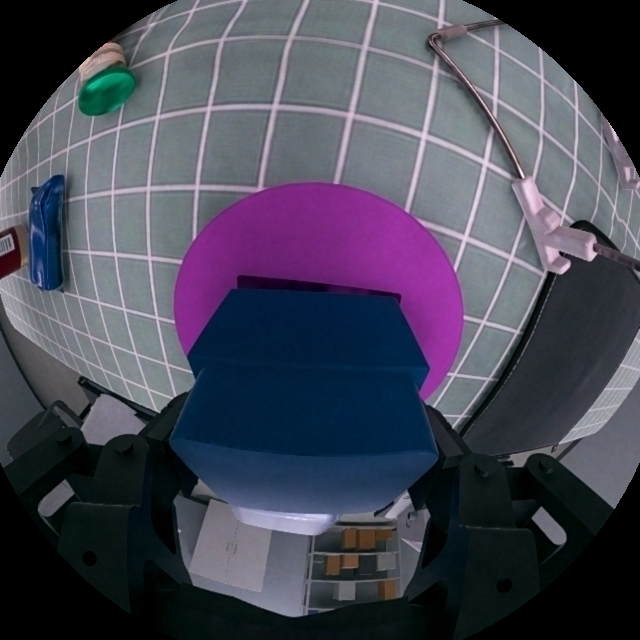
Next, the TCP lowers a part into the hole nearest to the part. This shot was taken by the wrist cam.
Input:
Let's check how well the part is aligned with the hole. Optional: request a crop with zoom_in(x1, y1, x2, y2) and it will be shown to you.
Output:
zoom_in(130, 210, 450, 530)
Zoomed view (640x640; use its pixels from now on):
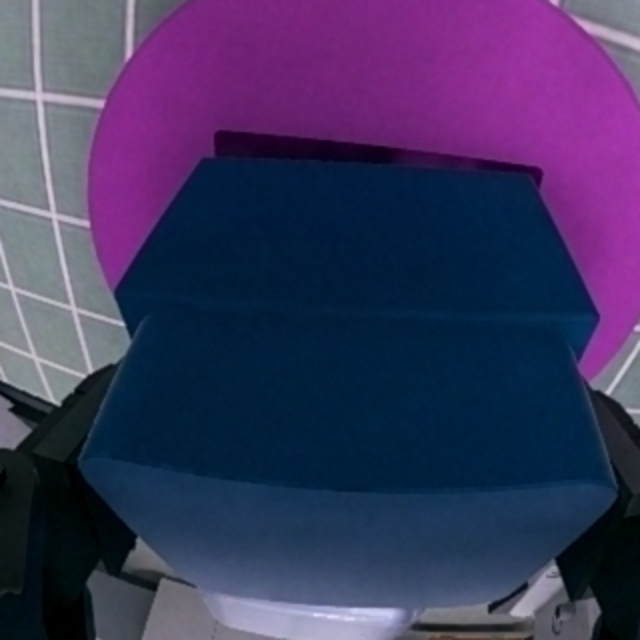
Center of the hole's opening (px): [363, 284]
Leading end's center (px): [359, 293]
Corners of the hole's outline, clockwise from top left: [213, 129], [545, 167], [475, 393], [234, 363]
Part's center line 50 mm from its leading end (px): [347, 512]
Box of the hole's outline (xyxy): [213, 129, 545, 393]
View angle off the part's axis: 42 degrees
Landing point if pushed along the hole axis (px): [361, 280]

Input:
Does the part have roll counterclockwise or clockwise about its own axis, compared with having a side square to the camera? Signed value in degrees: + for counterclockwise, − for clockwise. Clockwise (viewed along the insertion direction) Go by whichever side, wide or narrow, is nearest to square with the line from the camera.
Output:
1

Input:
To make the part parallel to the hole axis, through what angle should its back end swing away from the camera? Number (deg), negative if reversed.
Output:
-4

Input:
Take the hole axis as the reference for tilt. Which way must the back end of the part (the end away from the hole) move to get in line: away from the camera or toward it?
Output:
Toward it

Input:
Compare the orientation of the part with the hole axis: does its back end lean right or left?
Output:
Right

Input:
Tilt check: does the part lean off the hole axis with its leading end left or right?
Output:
Left

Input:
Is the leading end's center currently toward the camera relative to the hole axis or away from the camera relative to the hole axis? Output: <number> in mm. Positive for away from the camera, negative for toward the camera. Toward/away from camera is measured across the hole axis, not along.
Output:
-1.0

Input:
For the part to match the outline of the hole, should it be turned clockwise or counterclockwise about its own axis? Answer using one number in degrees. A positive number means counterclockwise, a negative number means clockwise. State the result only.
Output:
-2

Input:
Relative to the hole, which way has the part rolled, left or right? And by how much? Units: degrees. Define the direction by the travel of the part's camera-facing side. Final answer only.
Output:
Left, 2 degrees
